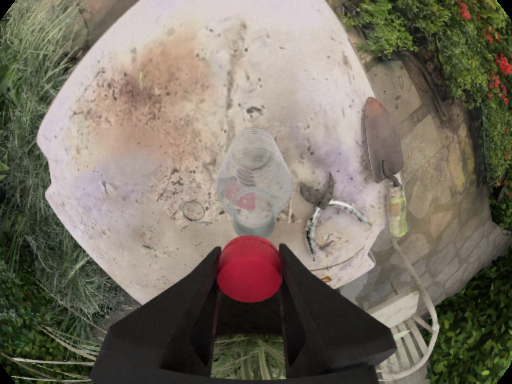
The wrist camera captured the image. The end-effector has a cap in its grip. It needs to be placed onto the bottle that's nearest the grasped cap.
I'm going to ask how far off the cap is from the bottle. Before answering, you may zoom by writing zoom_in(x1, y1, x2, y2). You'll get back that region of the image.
zoom_in(170, 190, 290, 310)
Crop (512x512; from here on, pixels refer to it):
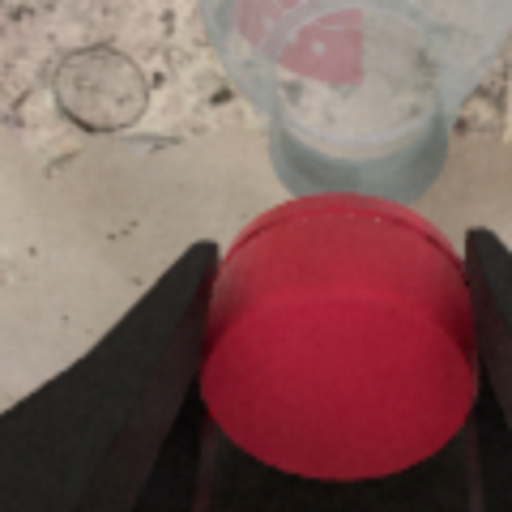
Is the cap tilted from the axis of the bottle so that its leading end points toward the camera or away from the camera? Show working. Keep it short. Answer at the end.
If it were straight, the cap would be seen about 44° from end-on
It's seen about 39° from end-on
Its tail end leans 44 - 39 = 5° toward the camera, so its leading end points away from the camera
So: away
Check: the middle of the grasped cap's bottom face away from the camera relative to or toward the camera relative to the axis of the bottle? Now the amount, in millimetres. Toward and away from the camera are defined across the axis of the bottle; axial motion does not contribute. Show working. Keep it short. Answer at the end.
Leading end at [341, 298], bottle at [357, 147]
Gap along the axis ≈ 20.4 mm
Pushed straight on, it lands at [343, 200]
Its miss has a component of 52.8 px away from the camera
Scale that way ≈ 5.72 px/mm
Offset = 52.8 / 5.72 = 9.2 mm
So: away, 9.2 mm
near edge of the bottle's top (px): [358, 68]
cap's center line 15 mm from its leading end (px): [338, 379]
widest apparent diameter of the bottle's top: 180 px
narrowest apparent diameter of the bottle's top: 148 px
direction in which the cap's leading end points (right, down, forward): [0.00, -0.35, 0.94]
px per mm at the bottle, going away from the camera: 6.0
